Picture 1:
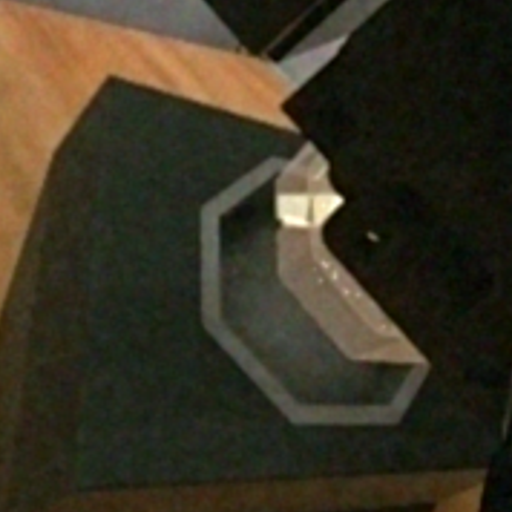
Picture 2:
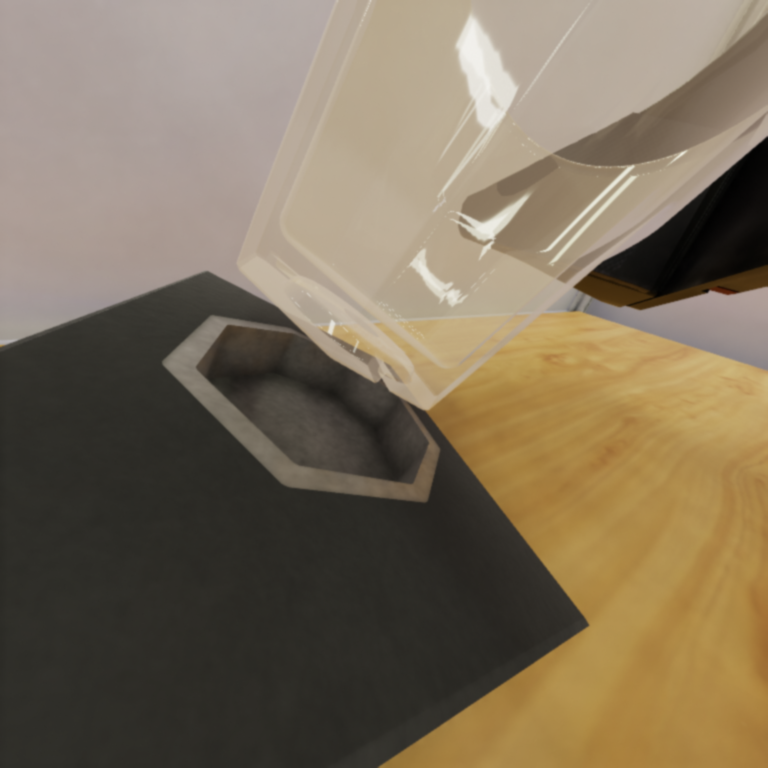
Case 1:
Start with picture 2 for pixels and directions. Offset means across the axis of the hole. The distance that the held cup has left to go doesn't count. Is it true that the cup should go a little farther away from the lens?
No
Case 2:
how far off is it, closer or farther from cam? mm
farther, 2 mm
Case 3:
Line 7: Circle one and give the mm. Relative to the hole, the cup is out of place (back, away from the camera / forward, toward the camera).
Back, away from the camera, 2 mm
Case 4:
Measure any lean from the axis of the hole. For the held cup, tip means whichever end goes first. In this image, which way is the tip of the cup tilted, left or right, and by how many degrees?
Left, 6 degrees
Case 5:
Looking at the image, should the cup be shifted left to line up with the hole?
No
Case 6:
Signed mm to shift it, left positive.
-4 mm
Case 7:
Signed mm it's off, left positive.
4 mm
